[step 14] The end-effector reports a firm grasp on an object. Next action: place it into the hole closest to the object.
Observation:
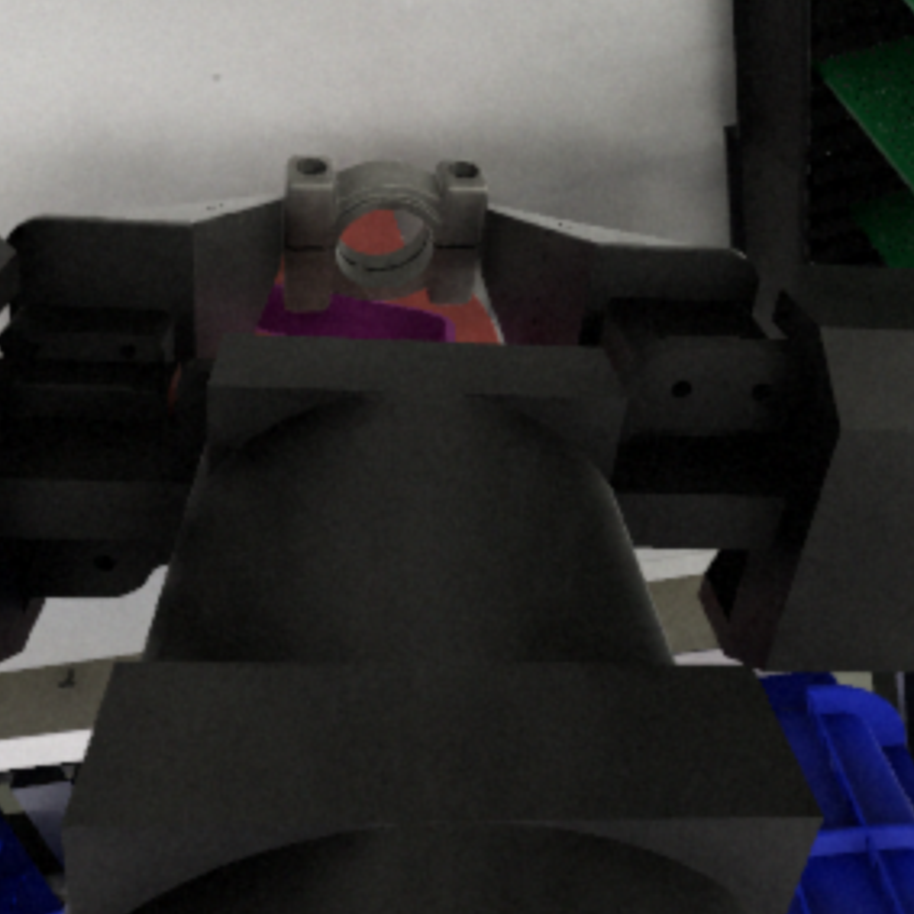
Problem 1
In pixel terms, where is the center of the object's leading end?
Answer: (376, 295)
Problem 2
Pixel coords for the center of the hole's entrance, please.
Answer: (355, 321)
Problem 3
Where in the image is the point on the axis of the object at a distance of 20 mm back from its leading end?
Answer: (382, 232)
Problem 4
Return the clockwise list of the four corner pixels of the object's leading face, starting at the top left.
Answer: (284, 280), (459, 276), (469, 310), (283, 315)
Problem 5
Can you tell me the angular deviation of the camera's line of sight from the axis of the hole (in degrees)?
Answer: 47
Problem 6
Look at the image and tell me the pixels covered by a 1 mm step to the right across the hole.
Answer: 3.6
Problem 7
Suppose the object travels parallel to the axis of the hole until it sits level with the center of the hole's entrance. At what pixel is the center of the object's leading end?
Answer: (363, 338)
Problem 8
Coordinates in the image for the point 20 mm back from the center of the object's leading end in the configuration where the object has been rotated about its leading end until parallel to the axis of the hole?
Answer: (394, 235)
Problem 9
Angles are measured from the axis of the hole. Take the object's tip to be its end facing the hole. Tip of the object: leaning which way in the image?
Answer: Right
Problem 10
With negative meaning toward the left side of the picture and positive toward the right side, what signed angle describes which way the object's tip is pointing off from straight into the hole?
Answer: +9°
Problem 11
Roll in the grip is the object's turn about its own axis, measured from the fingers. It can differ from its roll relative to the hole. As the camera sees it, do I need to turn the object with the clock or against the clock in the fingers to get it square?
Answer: with
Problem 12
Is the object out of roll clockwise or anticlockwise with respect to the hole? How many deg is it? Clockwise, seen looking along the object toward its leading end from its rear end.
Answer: 8° anticlockwise
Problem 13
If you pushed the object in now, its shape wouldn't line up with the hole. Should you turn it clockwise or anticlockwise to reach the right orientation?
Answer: Turn it clockwise.
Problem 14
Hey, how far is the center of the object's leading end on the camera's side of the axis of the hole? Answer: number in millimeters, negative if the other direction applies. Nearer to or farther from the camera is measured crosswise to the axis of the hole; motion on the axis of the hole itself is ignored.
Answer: 5.2
